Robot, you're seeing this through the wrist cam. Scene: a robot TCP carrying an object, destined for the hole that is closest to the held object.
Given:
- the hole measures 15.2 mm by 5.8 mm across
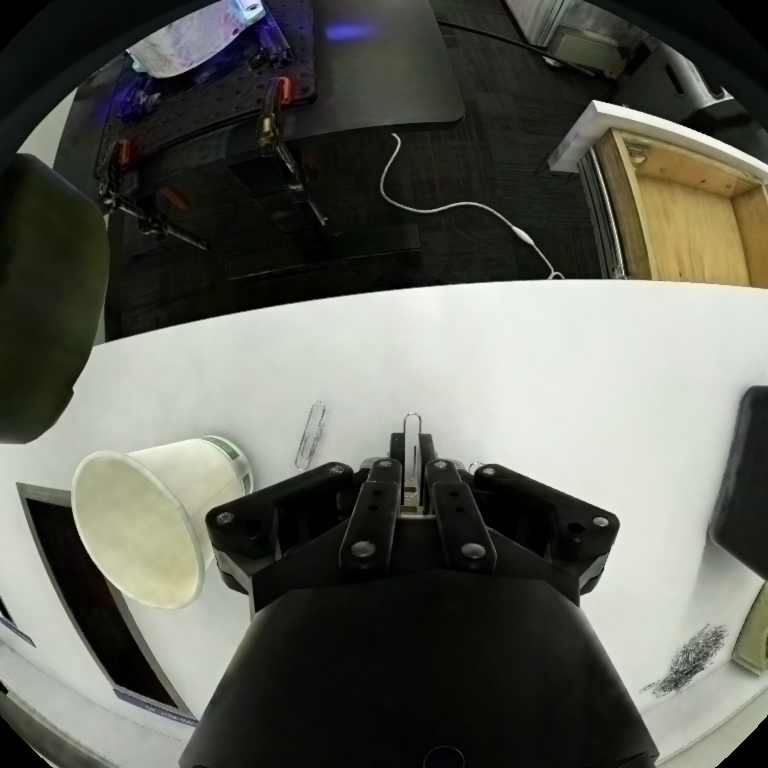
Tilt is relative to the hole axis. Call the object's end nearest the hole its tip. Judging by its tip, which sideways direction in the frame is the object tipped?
Right
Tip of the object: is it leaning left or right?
Right.
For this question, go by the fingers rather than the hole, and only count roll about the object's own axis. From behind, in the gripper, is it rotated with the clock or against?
against
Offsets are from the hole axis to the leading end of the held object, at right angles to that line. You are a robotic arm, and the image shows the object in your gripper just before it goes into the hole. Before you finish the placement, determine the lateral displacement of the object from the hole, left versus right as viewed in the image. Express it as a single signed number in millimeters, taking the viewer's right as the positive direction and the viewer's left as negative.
+2.2 mm
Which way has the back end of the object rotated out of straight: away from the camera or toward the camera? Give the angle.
Away from the camera, 6°
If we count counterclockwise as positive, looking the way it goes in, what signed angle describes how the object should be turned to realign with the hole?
-10°
